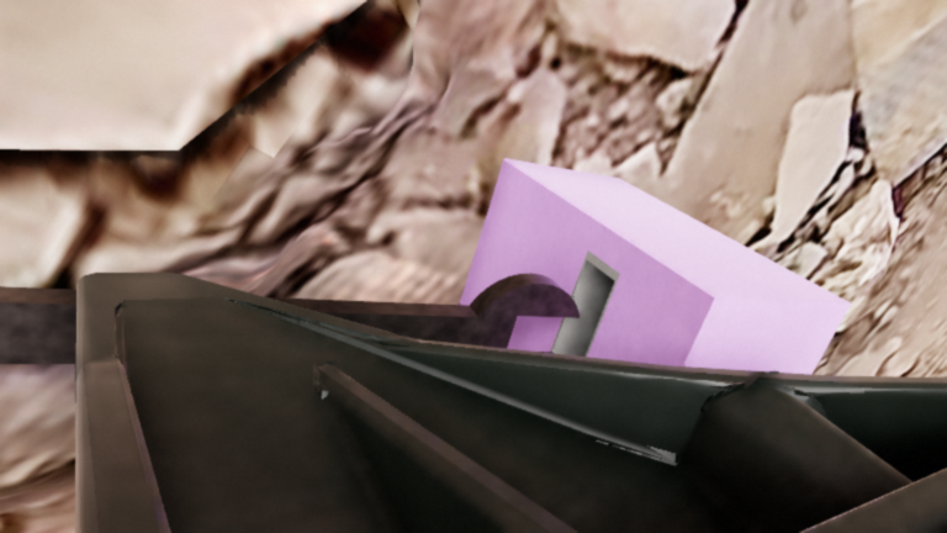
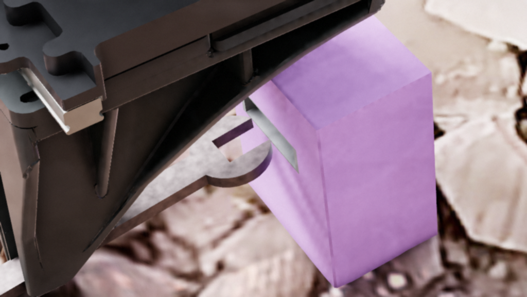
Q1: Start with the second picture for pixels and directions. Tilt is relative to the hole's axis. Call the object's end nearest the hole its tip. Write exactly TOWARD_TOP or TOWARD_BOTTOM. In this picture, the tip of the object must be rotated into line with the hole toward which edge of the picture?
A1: TOWARD_BOTTOM
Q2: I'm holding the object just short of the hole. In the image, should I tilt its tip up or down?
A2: Down
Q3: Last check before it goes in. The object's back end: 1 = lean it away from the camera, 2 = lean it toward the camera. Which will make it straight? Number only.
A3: 2
